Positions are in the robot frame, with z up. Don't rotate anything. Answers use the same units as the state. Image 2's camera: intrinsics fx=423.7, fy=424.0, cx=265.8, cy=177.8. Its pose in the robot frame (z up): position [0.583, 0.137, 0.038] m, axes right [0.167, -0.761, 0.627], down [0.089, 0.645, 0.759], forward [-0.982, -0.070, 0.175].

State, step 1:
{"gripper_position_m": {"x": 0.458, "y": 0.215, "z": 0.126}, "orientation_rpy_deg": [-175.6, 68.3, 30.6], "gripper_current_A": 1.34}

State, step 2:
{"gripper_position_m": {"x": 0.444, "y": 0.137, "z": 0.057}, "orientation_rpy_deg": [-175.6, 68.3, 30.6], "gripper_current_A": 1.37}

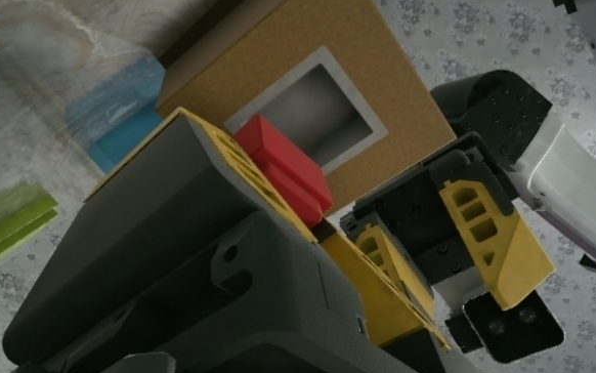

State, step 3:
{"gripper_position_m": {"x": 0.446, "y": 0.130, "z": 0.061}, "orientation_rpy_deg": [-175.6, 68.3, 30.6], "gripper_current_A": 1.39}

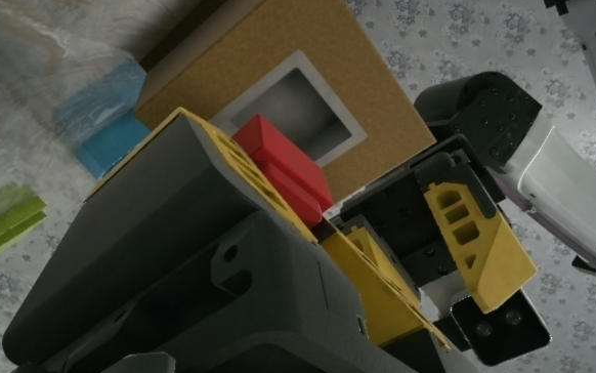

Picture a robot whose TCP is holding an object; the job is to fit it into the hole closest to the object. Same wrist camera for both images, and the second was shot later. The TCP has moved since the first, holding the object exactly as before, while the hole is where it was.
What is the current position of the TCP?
{"x": 0.446, "y": 0.130, "z": 0.061}
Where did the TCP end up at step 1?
{"x": 0.458, "y": 0.215, "z": 0.126}
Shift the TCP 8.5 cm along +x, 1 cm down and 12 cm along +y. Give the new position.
{"x": 0.531, "y": 0.250, "z": 0.051}
